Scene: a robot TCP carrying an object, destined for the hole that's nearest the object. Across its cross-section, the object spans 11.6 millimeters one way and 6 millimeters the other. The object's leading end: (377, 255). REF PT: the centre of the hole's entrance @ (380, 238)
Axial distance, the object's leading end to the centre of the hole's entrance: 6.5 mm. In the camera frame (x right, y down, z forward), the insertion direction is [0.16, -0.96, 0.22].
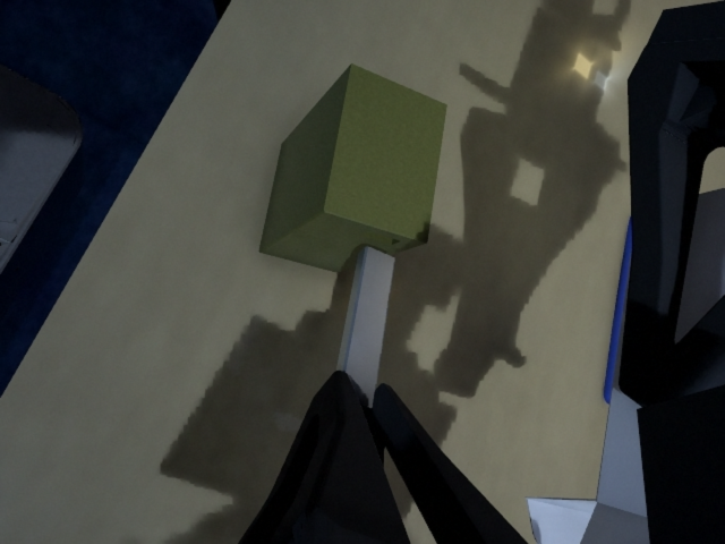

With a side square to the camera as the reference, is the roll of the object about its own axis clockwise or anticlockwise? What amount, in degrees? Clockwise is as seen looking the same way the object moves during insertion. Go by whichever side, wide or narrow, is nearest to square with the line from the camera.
23.5 degrees clockwise

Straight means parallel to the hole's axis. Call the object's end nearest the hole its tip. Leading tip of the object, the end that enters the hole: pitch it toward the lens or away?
Toward the lens

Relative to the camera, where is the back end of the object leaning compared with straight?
Toward the camera
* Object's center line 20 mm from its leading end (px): (368, 306)
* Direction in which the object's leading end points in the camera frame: [0.15, -0.84, 0.52]
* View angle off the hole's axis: 73.7 degrees
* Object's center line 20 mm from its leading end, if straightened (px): (367, 312)
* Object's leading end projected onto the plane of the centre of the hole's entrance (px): (380, 237)
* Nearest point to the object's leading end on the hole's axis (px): (377, 256)
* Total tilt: 18.6 degrees
